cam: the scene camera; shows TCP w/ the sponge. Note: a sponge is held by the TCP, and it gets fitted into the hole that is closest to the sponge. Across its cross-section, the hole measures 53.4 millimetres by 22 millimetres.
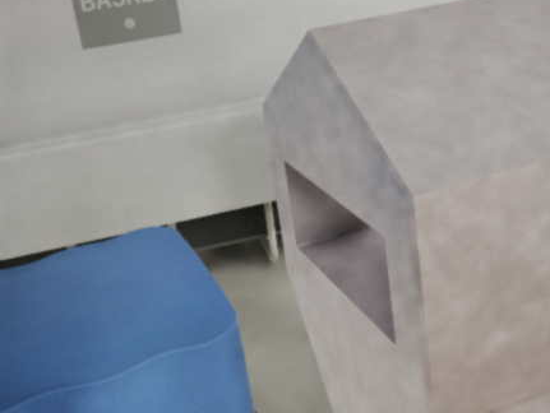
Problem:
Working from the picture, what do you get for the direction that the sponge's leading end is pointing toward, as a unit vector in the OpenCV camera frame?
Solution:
[0.91, -0.26, 0.32]

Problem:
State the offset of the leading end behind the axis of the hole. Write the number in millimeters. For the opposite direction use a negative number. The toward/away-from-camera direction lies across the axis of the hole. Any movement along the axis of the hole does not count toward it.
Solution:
-17.8

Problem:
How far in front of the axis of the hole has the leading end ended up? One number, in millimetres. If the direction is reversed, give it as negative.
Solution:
+17.8

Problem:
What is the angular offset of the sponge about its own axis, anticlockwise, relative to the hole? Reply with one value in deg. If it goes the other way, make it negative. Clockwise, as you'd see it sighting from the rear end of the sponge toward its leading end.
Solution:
0

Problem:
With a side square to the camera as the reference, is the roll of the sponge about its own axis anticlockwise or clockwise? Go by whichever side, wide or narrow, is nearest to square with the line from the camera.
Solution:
Clockwise

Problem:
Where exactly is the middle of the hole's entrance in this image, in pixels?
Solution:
[333, 242]

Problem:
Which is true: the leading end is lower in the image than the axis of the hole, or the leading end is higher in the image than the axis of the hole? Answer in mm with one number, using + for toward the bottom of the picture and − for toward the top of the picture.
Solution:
+7.5

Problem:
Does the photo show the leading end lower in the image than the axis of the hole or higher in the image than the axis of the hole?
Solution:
Lower

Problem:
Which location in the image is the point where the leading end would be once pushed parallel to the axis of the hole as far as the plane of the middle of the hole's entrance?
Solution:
[372, 271]

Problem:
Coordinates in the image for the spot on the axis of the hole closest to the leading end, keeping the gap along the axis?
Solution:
[192, 282]

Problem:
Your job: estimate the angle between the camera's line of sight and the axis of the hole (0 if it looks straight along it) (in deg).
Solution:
72

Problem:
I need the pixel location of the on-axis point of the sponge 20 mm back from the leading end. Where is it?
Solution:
[104, 355]

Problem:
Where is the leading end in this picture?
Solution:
[217, 318]

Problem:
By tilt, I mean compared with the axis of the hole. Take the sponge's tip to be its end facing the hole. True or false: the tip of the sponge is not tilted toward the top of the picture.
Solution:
False
